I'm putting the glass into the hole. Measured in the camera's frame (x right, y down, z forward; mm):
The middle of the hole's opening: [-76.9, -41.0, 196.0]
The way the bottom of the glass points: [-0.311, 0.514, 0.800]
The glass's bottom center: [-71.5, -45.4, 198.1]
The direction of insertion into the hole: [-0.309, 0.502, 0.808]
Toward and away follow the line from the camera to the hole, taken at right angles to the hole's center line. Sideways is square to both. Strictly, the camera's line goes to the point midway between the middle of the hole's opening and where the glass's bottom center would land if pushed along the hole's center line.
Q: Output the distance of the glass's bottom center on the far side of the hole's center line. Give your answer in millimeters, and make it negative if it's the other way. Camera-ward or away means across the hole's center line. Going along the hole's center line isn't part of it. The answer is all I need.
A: 3.8

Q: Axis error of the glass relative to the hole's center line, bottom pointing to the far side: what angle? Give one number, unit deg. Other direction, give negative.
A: -1

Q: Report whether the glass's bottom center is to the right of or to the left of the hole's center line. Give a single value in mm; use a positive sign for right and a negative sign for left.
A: 5.7

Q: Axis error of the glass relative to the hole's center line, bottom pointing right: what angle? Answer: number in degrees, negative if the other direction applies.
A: 0
